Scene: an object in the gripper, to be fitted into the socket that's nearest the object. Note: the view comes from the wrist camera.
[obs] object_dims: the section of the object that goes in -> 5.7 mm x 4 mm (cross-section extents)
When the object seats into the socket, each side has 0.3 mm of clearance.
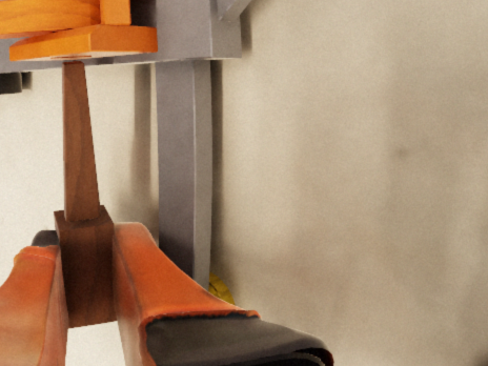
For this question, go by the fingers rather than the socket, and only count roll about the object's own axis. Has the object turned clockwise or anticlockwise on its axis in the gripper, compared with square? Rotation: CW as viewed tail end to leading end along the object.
clockwise

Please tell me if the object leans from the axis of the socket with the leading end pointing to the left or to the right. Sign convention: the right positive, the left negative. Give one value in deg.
0

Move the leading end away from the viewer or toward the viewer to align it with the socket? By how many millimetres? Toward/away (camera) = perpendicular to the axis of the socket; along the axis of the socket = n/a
Hard to tell from this view: somewhere between 11.0 mm toward and 13.0 mm away. I'd look again from closer, or from another side.

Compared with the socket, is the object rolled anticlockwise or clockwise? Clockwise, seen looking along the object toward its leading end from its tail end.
clockwise

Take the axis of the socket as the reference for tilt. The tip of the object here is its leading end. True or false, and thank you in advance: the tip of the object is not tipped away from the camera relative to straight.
True
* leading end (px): (72, 62)
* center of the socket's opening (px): (71, 56)
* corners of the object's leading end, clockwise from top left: (61, 62), (81, 60), (84, 62), (63, 64)
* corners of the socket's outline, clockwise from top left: (52, 57), (89, 54), (89, 55), (53, 58)
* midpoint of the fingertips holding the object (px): (87, 253)
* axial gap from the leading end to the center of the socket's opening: 1.5 mm
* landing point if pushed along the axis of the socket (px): (72, 56)
